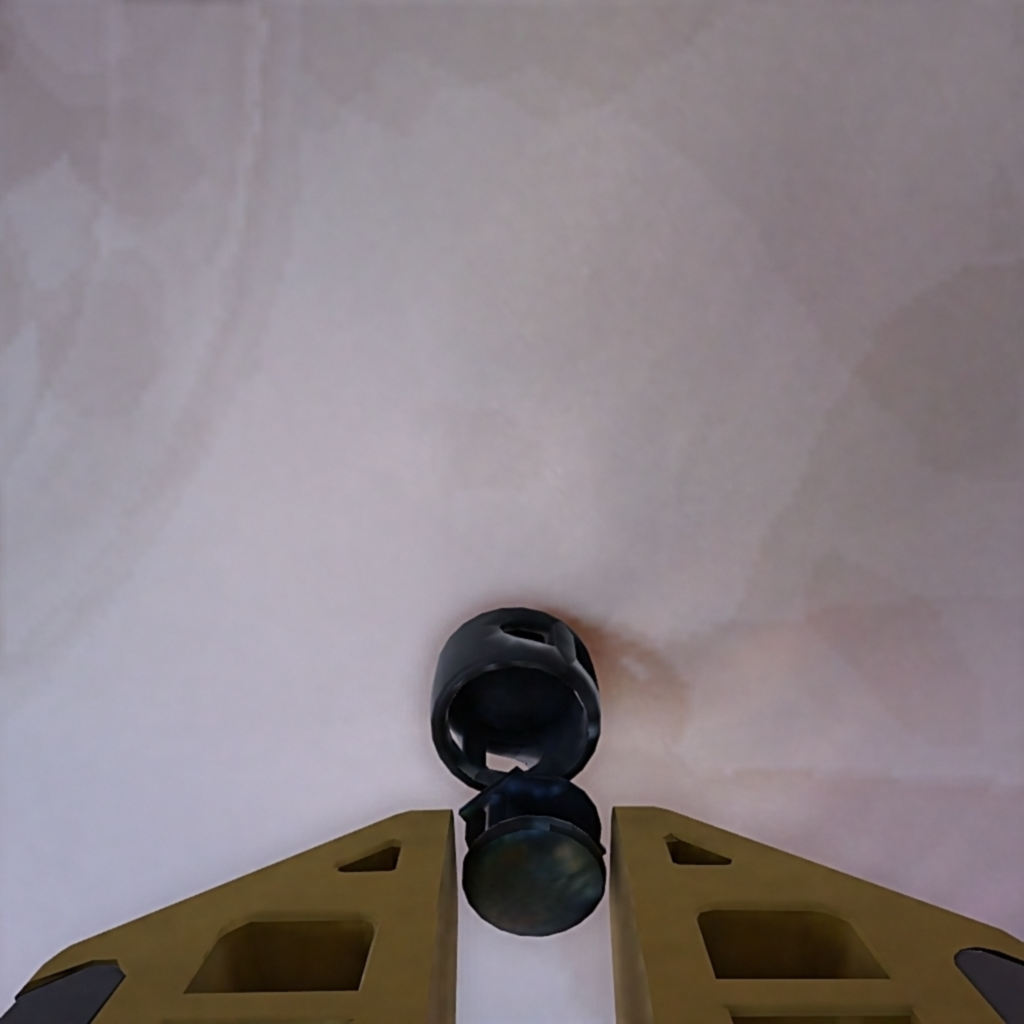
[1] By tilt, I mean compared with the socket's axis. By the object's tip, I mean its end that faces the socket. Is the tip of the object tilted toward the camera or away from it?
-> toward
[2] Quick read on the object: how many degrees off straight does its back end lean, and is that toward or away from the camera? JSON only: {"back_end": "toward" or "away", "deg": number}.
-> {"back_end": "away", "deg": 2}
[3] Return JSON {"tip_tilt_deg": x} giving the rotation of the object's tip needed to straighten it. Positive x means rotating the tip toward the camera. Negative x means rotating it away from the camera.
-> {"tip_tilt_deg": -2}
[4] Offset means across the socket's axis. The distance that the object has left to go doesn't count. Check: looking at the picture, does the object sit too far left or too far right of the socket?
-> Too far right
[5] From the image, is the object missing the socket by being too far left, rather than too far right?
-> No
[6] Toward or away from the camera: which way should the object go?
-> Toward the camera
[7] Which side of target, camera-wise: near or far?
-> Far.
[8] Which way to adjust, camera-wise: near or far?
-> Near.
